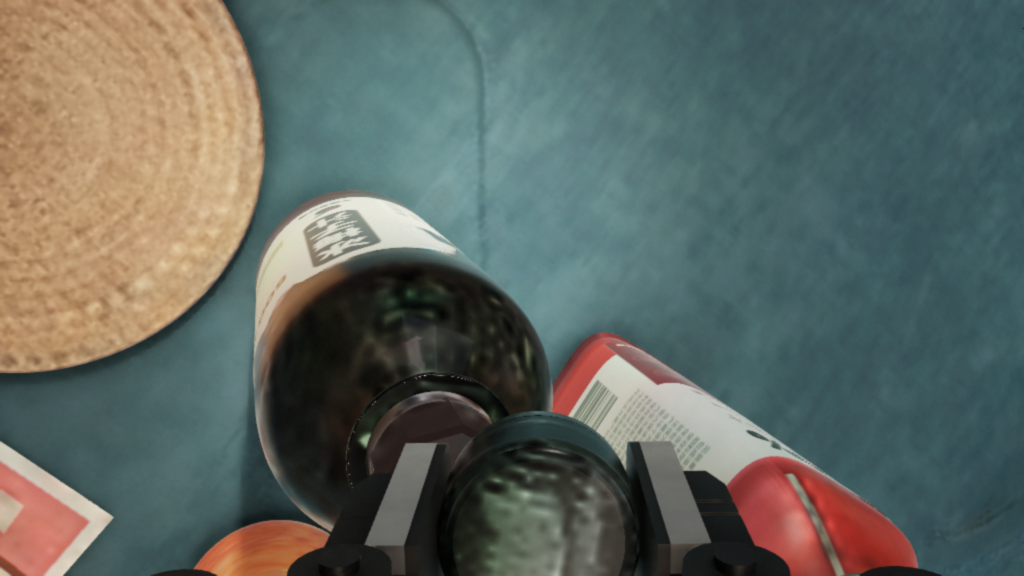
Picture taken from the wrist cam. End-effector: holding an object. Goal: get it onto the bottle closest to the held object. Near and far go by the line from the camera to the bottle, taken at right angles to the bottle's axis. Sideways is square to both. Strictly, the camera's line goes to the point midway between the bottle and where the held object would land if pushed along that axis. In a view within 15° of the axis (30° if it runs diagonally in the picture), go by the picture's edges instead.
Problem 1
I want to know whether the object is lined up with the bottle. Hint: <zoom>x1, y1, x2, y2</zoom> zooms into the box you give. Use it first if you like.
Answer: <zoom>280, 166, 690, 576</zoom>
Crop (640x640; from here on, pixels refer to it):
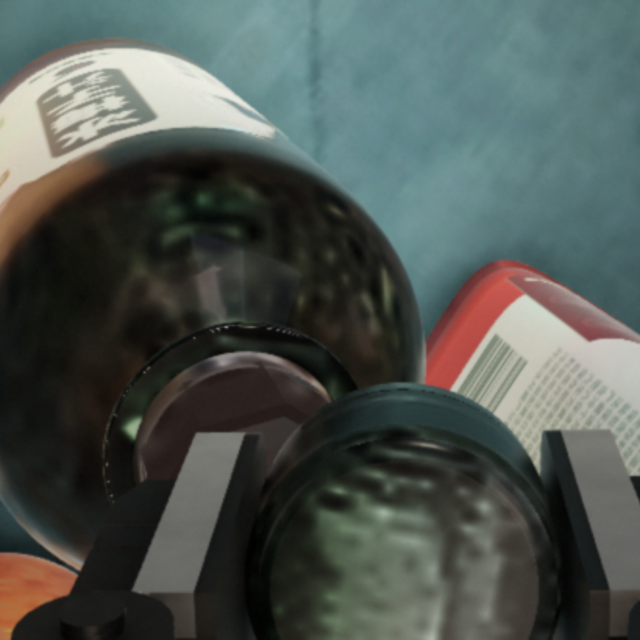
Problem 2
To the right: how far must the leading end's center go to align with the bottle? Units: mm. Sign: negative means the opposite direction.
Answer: -12
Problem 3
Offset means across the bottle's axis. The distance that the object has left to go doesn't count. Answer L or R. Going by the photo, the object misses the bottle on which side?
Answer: R
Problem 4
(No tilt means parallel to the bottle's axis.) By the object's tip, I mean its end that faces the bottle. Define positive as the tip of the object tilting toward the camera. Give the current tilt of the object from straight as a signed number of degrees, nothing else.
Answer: -12
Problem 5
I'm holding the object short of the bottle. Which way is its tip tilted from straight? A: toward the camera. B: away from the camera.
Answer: B
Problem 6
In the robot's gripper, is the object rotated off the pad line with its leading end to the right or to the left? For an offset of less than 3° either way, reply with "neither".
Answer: neither
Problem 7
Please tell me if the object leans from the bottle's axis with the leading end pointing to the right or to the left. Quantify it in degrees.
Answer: 11° right
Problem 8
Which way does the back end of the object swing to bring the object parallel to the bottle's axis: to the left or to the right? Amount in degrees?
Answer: 11° right
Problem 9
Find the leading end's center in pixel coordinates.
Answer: (403,521)
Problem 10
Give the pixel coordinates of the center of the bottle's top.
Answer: (266,510)
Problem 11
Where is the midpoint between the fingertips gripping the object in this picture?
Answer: (404,545)
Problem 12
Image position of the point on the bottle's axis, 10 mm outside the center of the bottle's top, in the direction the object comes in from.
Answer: (285,549)
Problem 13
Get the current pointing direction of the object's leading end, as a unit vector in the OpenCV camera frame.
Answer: [0.02, -0.11, 0.99]
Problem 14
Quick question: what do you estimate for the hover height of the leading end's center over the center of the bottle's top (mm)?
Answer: 11
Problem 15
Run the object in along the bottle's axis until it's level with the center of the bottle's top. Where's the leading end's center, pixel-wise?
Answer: (374,480)
